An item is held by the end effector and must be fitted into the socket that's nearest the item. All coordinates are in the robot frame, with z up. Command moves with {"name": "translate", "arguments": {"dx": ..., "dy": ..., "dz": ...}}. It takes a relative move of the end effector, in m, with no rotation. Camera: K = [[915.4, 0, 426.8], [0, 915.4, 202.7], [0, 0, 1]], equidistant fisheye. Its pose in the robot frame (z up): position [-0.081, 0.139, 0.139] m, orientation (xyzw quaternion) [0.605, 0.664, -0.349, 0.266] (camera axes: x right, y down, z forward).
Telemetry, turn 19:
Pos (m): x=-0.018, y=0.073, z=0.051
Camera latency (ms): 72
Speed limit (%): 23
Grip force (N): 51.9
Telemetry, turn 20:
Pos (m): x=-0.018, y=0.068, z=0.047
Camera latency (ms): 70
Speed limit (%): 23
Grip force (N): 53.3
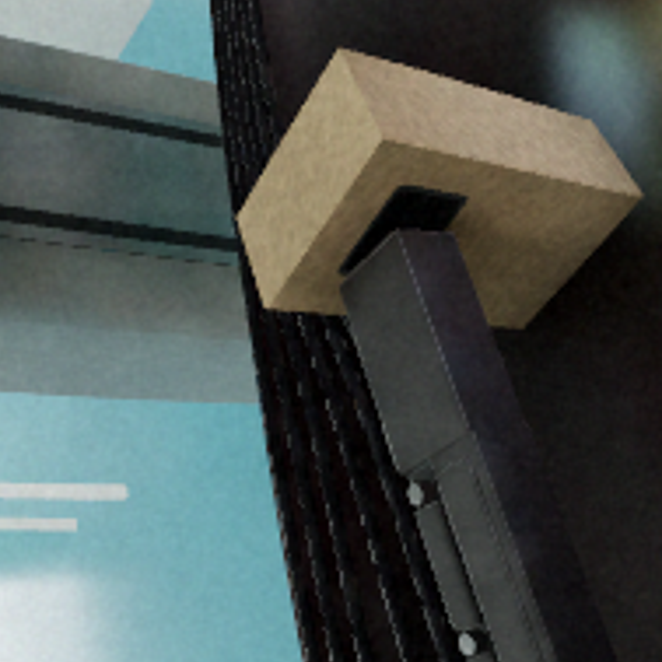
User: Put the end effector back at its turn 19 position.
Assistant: {"name": "translate", "arguments": {"dx": 0.000, "dy": 0.005, "dz": 0.004}}

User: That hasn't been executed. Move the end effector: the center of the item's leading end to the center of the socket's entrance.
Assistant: {"name": "translate", "arguments": {"dx": -0.004, "dy": -0.001, "dz": -0.002}}
